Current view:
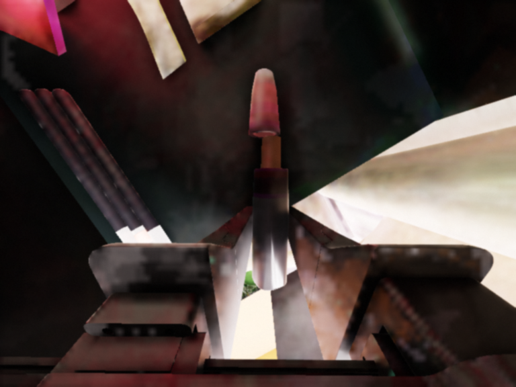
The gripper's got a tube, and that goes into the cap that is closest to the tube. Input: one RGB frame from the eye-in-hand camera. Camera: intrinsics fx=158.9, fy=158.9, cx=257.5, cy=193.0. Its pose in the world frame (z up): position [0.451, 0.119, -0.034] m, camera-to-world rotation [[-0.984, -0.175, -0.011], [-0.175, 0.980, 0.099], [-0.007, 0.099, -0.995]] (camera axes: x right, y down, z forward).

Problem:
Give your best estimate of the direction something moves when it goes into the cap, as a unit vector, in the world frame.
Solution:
[0.17, -0.98, 0.00]
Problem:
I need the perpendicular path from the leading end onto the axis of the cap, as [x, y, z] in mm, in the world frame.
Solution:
[4.3, 0.8, -0.1]
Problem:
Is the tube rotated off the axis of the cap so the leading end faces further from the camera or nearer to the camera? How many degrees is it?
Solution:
1° further
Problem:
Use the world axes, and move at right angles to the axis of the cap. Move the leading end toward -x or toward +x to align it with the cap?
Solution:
+x
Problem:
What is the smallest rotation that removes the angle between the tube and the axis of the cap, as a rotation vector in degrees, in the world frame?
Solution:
[-1, 0, 0]
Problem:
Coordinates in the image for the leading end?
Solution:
(271, 137)
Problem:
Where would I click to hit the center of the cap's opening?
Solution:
(264, 134)
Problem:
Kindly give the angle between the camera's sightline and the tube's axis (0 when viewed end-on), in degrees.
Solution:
75
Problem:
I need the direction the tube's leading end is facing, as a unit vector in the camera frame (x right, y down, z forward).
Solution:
[0.01, -1.00, -0.08]
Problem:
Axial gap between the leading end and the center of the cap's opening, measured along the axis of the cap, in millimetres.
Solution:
1.8 mm
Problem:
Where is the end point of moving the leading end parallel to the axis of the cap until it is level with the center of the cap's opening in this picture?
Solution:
(271, 134)
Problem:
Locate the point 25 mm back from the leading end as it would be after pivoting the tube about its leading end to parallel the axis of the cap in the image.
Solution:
(271, 178)
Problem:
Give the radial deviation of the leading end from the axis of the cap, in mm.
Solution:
4.3
